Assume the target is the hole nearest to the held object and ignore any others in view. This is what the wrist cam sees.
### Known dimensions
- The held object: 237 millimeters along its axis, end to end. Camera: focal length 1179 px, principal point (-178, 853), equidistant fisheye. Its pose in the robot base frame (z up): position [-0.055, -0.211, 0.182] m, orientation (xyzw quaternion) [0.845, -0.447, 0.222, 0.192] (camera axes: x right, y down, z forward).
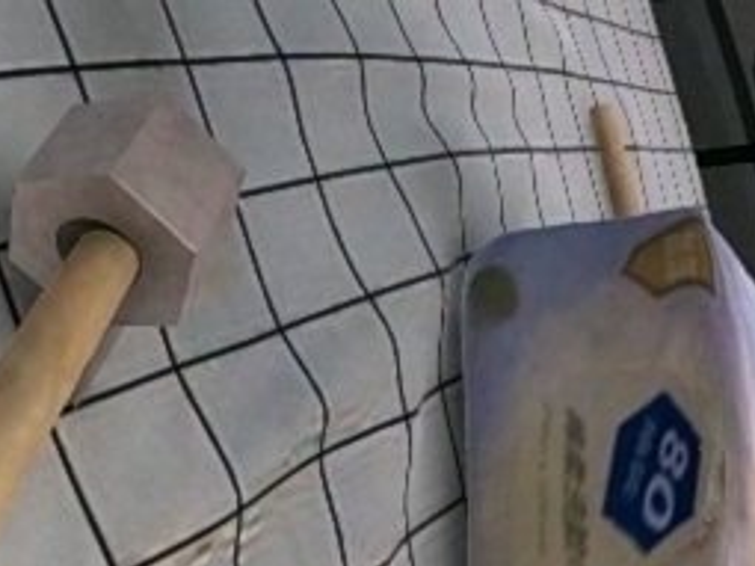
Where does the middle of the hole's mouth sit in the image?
(97, 255)
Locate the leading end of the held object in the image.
(111, 251)
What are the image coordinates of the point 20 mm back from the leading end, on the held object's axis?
(67, 321)
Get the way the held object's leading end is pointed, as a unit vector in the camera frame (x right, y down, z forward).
[0.50, -0.85, 0.18]
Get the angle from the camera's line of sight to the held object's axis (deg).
47.6
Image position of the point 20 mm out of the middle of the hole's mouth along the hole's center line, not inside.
(53, 322)
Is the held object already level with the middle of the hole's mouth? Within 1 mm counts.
yes
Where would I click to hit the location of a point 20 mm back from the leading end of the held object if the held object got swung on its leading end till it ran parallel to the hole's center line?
(67, 318)
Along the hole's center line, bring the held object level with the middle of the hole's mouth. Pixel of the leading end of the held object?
(111, 250)
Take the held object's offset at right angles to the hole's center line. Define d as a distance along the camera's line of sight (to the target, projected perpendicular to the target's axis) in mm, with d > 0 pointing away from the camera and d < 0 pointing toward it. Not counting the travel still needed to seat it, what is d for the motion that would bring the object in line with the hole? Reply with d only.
3.0
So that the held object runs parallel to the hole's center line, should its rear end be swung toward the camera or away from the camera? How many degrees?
1.6° toward
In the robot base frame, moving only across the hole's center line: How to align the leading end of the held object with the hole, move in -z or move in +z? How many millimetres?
3.4 mm -z
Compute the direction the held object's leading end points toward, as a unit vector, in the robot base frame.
[1.00, 0.02, 0.02]
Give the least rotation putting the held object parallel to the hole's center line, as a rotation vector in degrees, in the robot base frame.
[0, 1, -1]
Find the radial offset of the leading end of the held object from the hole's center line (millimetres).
3.4
